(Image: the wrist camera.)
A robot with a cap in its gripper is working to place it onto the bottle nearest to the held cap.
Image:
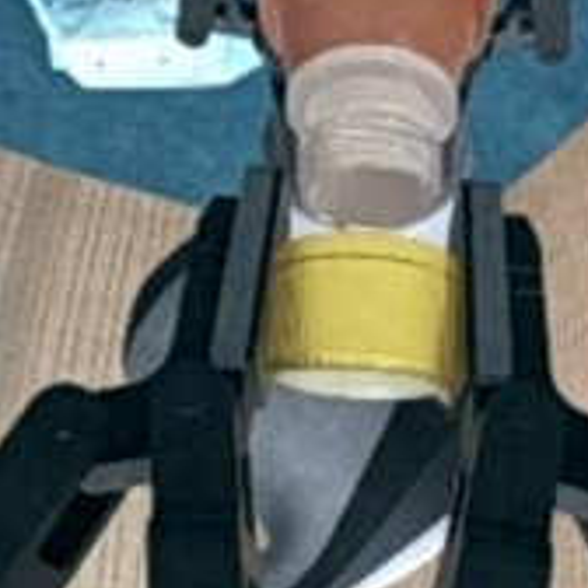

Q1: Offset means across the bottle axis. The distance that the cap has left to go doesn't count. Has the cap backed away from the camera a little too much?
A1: No

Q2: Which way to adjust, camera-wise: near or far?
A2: Far.

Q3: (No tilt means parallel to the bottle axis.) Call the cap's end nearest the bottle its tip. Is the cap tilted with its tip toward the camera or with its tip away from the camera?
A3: It's tilted 7.6° with its tip toward the camera.

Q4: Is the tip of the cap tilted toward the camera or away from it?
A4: toward
